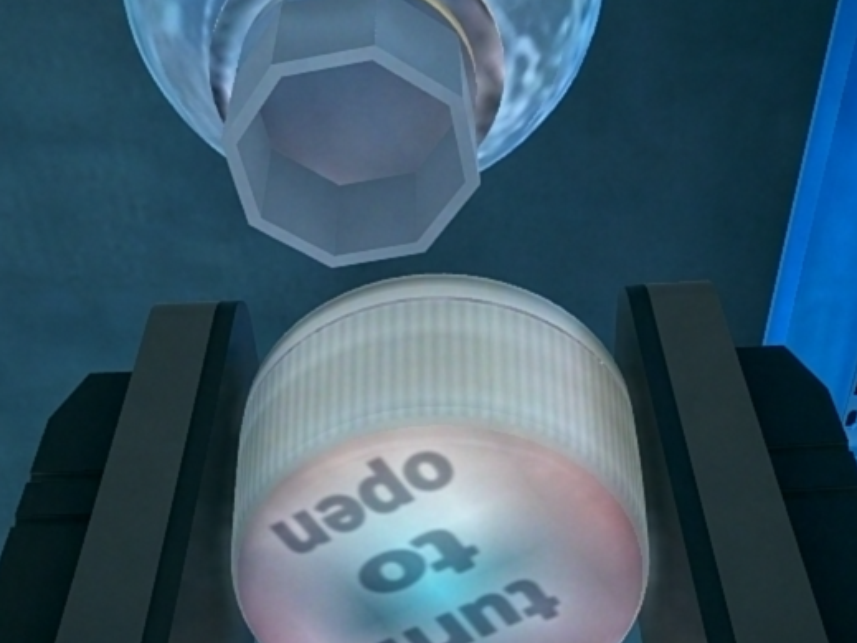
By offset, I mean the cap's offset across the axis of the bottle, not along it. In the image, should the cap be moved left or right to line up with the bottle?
Left
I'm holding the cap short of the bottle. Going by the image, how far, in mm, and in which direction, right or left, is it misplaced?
8 mm, right
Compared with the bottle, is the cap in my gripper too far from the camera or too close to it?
It's too far from the camera.
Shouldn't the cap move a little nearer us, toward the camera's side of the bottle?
Yes
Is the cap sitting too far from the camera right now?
Yes
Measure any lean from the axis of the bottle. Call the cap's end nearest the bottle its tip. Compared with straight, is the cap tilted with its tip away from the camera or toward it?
It's tilted with its tip away from the camera.
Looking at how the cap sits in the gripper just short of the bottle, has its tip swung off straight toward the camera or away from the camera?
Its tip has swung 5.7° away from the camera.
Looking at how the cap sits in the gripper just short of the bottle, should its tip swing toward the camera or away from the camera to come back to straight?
Its tip should swing 5.7° toward the camera.
